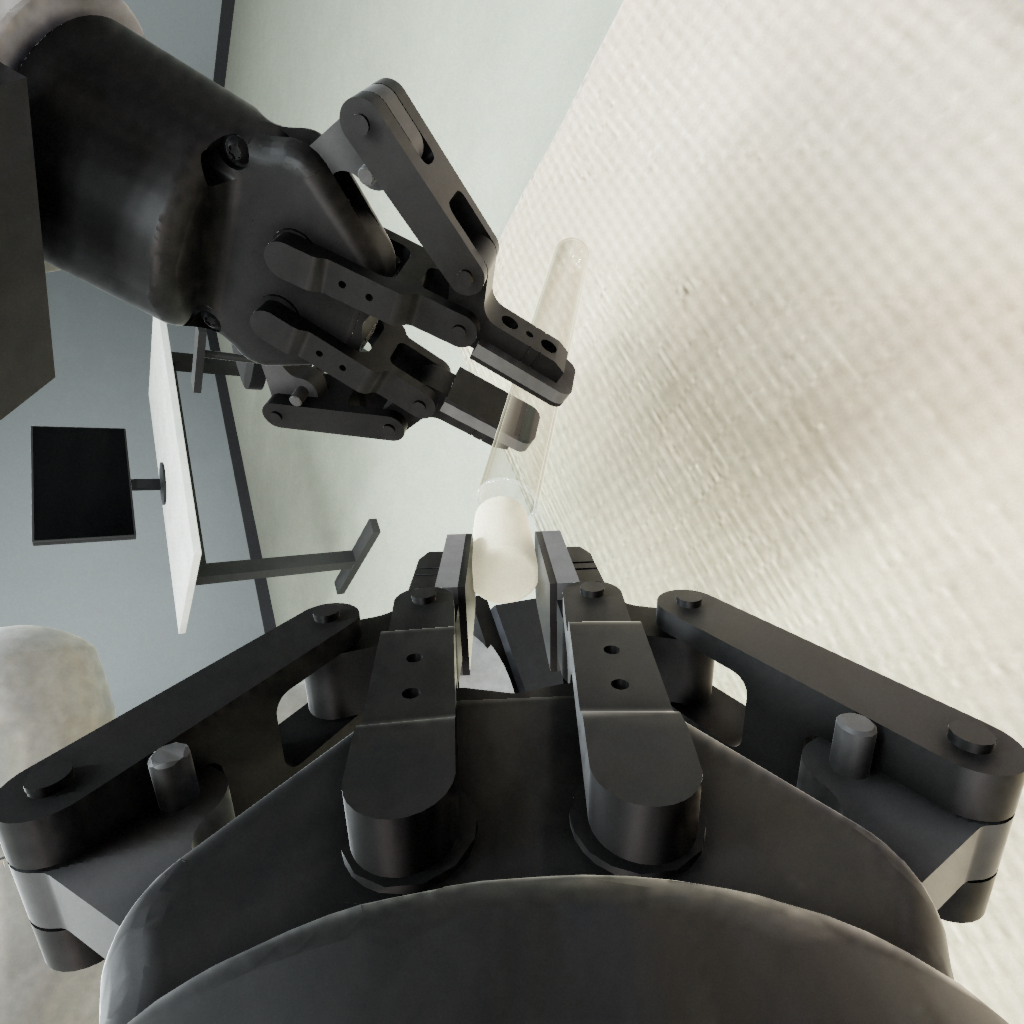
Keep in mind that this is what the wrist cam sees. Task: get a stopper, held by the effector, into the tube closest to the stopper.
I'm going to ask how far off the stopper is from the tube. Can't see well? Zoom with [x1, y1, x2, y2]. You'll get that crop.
[390, 470, 560, 640]
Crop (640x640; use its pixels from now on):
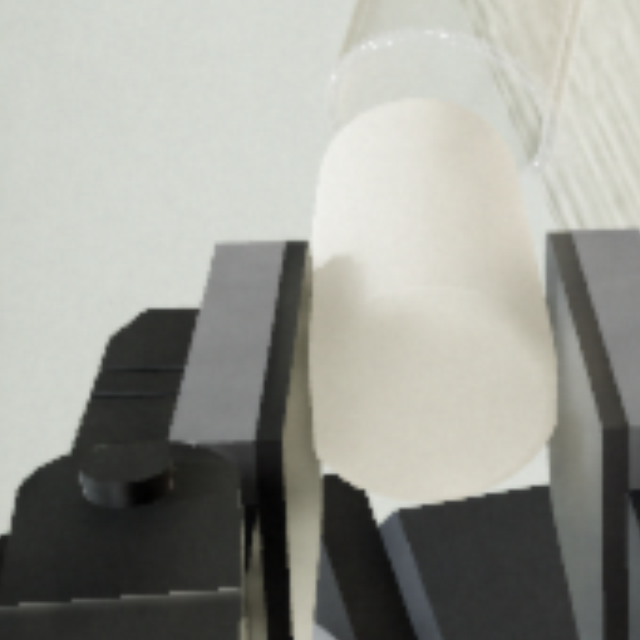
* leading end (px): (418, 177)
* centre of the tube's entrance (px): (439, 123)
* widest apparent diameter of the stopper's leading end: 199 px
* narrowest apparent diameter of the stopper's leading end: 166 px
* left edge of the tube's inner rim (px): (338, 96)
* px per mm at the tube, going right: 11.8
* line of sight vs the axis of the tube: 46°
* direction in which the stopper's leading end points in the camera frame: [-0.04, -0.53, 0.84]
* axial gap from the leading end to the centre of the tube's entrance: 7 mm
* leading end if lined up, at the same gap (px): (424, 183)
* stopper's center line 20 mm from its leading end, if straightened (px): (367, 364)
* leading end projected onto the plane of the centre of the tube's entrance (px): (433, 118)
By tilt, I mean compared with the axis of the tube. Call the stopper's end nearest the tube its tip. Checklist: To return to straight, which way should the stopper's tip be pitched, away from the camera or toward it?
The tip should be pitched 16° toward the camera.
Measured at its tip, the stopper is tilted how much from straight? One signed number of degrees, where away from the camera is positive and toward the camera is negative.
+16°
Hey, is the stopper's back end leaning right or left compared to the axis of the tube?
right
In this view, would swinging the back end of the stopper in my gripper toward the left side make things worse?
No
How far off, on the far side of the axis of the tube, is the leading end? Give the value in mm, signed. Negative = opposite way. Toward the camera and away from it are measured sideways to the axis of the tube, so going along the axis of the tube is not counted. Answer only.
0
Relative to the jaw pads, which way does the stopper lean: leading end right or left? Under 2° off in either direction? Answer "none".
none
